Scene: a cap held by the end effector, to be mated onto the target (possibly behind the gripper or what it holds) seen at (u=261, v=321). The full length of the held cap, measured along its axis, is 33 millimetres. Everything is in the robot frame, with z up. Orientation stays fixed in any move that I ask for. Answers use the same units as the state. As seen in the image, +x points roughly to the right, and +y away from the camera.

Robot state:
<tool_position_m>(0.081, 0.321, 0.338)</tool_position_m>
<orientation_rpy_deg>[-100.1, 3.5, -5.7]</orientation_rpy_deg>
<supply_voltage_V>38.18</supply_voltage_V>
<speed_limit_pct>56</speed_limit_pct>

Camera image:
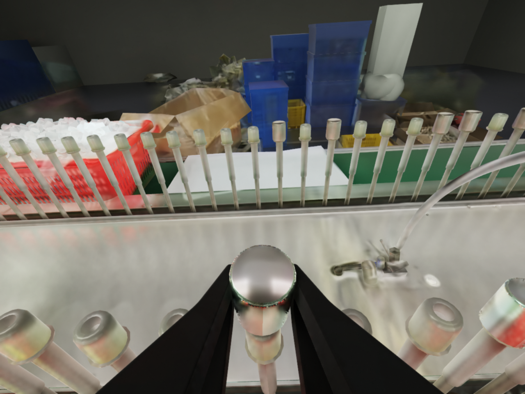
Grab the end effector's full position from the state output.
(0.081, 0.321, 0.338)
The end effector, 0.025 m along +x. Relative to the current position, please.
(0.025, 0.000, 0.000)
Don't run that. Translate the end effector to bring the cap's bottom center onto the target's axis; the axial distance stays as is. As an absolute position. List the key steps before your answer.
Now at (0.081, 0.321, 0.338)
Move by (-0.001, 0.006, 0.000)
x: 0.081 - 0.001 = 0.080
y: 0.321 + 0.006 = 0.327
z: 0.338 + 0.000 = 0.338
Final answer: (0.080, 0.327, 0.338)
